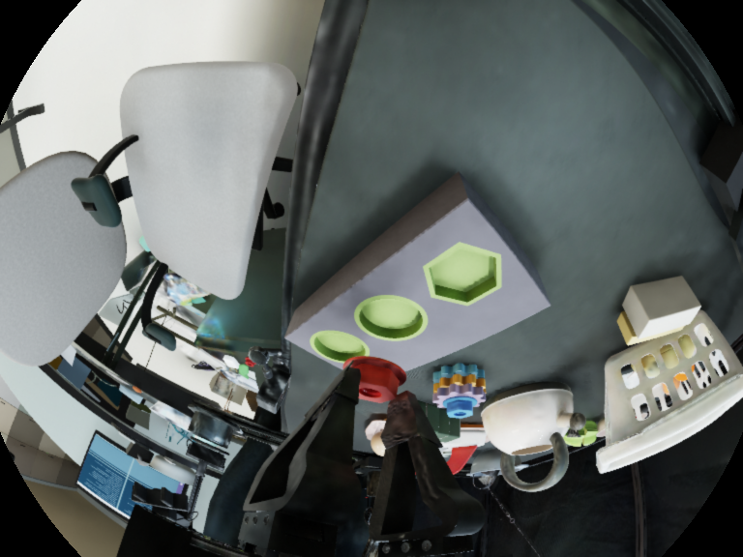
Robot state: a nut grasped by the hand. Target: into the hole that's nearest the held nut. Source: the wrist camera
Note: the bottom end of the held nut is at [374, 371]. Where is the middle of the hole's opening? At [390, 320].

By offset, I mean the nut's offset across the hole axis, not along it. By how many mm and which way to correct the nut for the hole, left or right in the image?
5.0 mm right
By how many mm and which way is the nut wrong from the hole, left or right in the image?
5.0 mm left
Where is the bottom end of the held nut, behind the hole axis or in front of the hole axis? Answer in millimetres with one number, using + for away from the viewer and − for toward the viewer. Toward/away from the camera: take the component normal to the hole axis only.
+3.0
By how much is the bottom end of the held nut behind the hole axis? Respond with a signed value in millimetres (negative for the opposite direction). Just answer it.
+3.0
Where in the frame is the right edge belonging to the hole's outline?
[422, 324]
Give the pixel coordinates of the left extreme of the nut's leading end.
[343, 365]
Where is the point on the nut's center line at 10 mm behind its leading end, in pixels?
[371, 388]
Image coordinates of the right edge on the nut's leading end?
[406, 377]
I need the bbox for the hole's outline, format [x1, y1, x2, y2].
[359, 298, 422, 338]
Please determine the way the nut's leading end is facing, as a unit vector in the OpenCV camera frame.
[0.20, -0.68, 0.70]
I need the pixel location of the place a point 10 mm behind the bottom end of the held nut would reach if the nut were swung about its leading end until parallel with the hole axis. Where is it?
[372, 388]
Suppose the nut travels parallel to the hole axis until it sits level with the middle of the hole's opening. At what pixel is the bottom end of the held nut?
[382, 322]
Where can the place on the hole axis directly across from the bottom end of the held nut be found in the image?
[384, 370]
